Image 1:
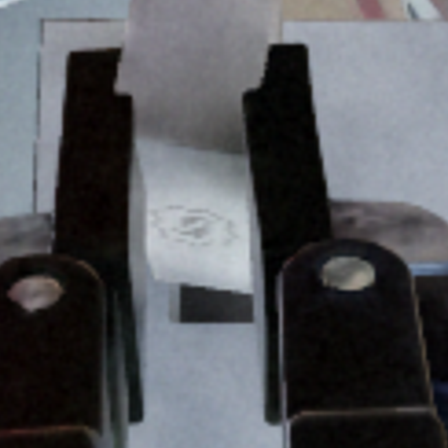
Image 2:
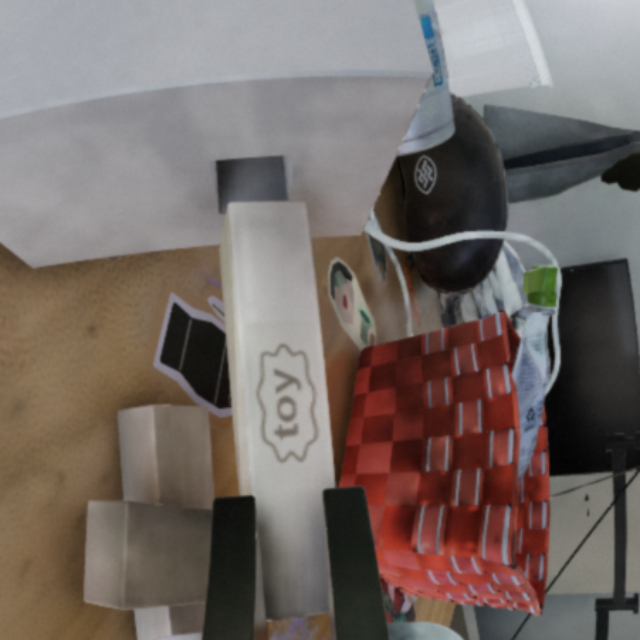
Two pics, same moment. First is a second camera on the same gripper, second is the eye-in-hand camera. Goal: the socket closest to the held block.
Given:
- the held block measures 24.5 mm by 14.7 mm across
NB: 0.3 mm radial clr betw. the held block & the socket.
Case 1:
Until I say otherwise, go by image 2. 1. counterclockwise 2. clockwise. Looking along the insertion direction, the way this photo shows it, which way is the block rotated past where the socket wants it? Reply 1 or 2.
2

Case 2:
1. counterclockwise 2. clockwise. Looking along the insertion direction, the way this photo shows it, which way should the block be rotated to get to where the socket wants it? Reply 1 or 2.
1

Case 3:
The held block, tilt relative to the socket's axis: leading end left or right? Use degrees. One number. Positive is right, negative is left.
-0.4

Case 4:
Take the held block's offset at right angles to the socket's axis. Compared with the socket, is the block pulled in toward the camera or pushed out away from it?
Pushed out

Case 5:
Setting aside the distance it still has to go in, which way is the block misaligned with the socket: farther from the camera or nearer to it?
Farther

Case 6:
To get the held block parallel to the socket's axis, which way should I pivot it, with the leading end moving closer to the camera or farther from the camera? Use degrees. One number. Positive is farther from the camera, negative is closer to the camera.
0.2

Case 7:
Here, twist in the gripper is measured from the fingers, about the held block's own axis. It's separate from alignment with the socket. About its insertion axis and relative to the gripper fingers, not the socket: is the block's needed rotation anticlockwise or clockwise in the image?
anticlockwise

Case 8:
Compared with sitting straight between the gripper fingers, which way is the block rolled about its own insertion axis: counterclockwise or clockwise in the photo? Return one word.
clockwise
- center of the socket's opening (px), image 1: (224, 234)
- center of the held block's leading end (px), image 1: (219, 201)
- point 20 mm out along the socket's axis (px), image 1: (220, 201)
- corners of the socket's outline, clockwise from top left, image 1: (171, 148), (278, 148), (278, 323), (168, 322)
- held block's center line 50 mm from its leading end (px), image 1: (205, 99)
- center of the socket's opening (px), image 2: (253, 187)
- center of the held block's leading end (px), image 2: (258, 224)
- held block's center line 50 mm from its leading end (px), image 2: (281, 474)
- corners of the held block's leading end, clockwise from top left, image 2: (227, 200), (307, 199), (284, 244), (218, 247)
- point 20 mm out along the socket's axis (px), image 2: (261, 280)
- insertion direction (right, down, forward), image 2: [-0.08, -1.00, 0.03]
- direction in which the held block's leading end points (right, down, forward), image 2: [-0.09, -1.00, 0.03]
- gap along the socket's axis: 7.2 mm
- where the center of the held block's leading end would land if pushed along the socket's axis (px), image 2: (256, 193)
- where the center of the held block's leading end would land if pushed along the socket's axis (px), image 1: (220, 212)

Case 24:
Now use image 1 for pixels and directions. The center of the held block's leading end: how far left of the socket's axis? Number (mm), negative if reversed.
0.6
